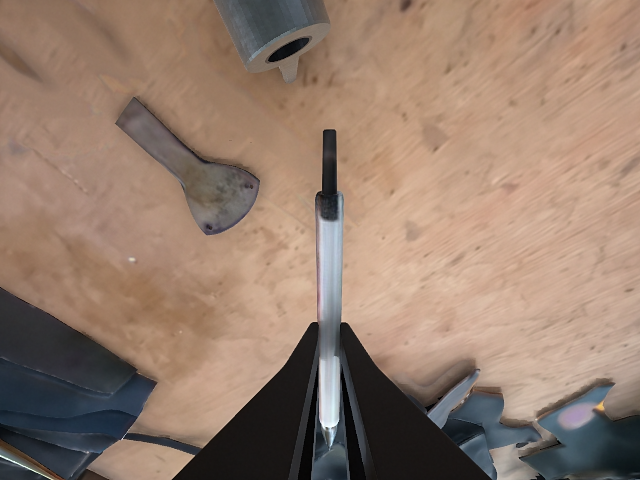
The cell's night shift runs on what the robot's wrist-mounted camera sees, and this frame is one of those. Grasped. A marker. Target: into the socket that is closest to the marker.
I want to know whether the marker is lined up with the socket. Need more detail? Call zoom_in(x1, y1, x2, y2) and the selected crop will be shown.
zoom_in(170, 0, 490, 320)
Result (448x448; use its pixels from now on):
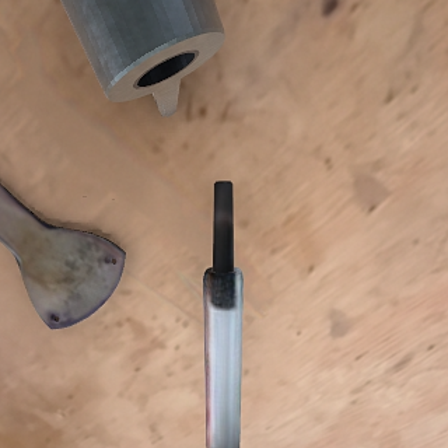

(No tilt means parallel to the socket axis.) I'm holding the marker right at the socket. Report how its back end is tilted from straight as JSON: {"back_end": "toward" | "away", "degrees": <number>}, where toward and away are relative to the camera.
{"back_end": "toward", "degrees": 2}

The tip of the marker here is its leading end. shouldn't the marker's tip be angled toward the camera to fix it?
yes

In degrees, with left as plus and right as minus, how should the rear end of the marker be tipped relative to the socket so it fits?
-23°

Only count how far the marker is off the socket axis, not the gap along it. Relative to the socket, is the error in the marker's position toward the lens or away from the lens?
Toward the lens
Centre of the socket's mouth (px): [166, 70]
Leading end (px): [223, 180]
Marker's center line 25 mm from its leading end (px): [223, 297]
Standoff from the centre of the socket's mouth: 22.3 mm
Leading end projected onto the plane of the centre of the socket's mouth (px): [176, 60]
